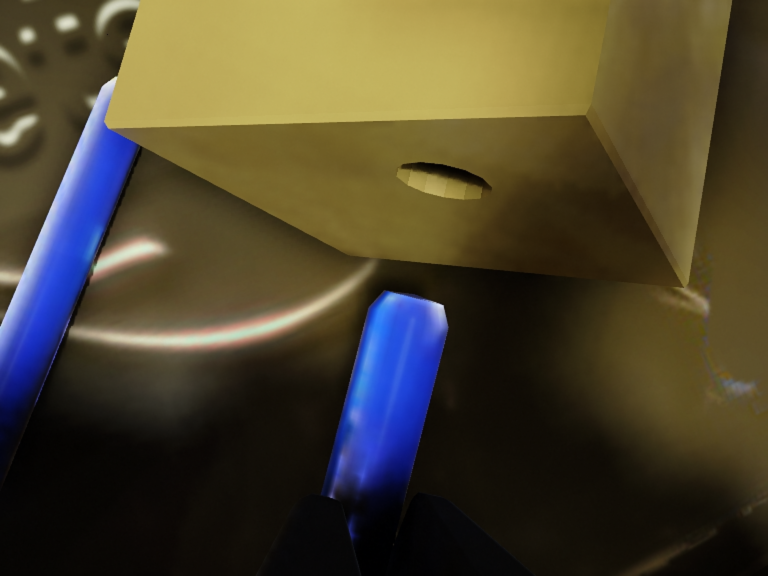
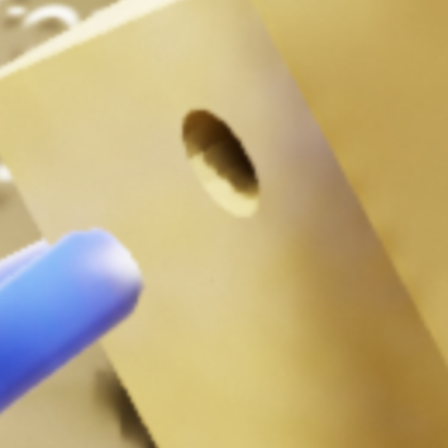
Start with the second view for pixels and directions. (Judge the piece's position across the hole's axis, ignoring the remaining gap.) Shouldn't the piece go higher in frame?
Yes
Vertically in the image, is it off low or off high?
Low
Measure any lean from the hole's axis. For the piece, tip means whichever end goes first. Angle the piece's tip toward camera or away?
away
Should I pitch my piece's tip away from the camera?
Yes.
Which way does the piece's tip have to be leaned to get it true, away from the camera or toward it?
Away
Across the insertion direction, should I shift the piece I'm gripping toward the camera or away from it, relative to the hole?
I should shift it toward the camera.
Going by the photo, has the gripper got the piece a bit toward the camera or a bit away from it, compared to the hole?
A bit away from the camera, 1.9 mm.
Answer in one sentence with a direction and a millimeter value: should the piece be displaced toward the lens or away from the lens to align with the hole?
It should be displaced 1.9 mm toward the lens.
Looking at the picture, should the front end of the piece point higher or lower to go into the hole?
lower
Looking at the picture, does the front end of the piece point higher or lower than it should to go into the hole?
higher
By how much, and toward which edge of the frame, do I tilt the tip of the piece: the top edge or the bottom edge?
6° toward the bottom edge
